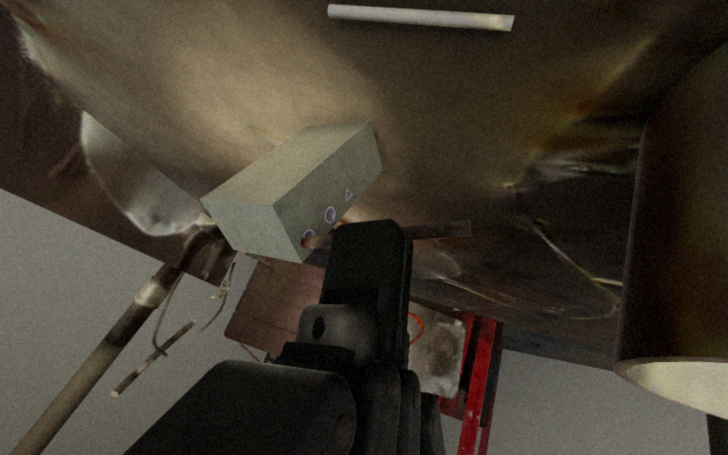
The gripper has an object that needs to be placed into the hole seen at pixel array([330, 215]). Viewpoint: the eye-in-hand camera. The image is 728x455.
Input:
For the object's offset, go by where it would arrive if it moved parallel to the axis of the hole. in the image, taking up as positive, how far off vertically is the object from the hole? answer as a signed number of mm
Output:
-11.5 mm

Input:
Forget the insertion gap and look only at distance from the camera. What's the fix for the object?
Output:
Move it away from the camera.

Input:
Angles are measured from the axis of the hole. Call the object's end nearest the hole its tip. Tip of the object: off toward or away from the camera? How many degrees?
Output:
Toward, 4°

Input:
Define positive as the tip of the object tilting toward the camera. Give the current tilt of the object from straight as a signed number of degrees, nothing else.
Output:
4

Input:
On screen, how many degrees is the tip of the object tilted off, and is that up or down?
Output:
11°, down

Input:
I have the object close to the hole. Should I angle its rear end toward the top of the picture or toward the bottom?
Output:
Bottom

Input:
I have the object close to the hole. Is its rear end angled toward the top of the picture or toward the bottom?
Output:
Top
